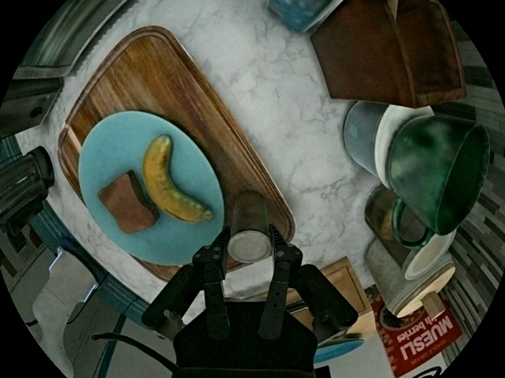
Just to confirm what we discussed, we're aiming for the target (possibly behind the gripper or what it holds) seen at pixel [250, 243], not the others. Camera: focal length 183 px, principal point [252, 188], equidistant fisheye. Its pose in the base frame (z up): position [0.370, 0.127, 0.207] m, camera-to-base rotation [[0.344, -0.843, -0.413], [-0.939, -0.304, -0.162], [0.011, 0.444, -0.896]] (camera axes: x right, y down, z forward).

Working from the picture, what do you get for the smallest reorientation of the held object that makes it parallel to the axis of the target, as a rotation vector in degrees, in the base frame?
[-1, 2, 0]
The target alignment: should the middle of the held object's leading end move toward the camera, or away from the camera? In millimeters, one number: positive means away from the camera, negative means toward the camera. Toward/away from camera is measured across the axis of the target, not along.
-0.5
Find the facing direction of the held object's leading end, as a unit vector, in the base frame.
[0.03, 0.01, -1.00]
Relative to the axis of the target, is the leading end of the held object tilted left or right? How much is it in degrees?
0°
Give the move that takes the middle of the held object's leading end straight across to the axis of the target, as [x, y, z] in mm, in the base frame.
[0.7, -0.3, 0.0]
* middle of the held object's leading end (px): [249, 246]
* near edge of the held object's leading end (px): [249, 229]
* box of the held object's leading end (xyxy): [228, 230, 271, 259]
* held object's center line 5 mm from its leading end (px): [249, 249]
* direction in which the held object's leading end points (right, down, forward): [-0.01, -0.47, 0.88]
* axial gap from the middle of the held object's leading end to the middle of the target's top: 2.8 mm
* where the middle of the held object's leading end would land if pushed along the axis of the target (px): [249, 244]
